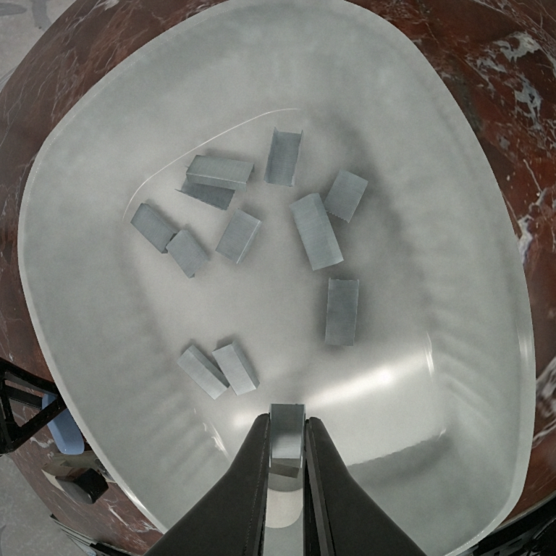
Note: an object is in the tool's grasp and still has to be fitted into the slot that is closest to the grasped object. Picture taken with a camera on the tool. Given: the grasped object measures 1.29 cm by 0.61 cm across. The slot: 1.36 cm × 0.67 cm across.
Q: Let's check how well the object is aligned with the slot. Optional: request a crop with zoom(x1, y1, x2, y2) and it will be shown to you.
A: zoom(190, 390, 320, 520)
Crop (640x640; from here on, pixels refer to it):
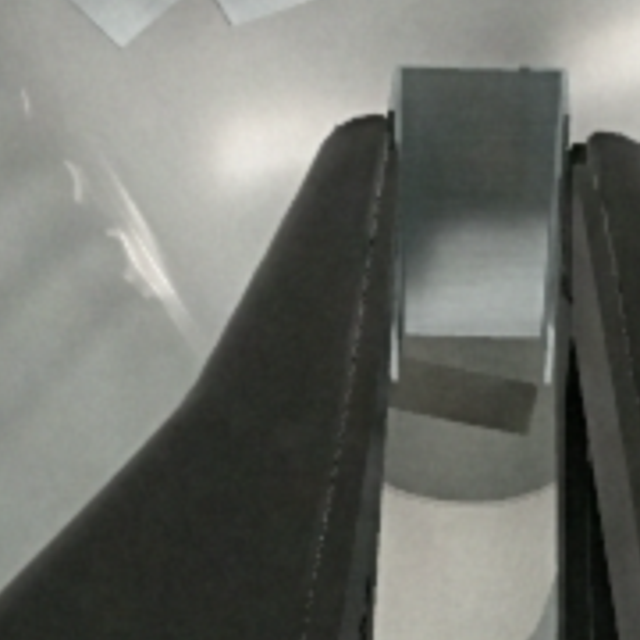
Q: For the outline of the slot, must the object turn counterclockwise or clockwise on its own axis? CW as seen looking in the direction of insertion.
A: clockwise
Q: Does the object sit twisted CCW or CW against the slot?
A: It sits twisted 9° CCW.
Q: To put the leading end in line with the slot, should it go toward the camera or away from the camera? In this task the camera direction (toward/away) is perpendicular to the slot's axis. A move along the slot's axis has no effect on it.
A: away
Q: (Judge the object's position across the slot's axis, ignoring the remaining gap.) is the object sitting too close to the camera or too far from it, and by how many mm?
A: too close to the camera, 2.0 mm
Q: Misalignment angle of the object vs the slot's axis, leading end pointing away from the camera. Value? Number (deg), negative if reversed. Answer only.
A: 1
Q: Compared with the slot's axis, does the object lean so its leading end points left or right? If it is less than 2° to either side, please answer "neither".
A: right
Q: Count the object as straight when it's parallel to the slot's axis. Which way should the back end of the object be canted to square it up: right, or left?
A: It should be canted right.
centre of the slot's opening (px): [458, 395]
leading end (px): [471, 357]
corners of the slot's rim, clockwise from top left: [391, 354], [539, 384], [528, 436], [374, 404]
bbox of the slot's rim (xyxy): [374, 354, 539, 436]
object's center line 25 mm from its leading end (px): [478, 134]
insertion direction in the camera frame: [-0.11, 0.98, 0.14]
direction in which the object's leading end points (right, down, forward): [-0.01, 0.99, 0.15]
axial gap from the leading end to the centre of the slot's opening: 7.5 mm
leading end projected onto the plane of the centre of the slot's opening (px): [460, 411]
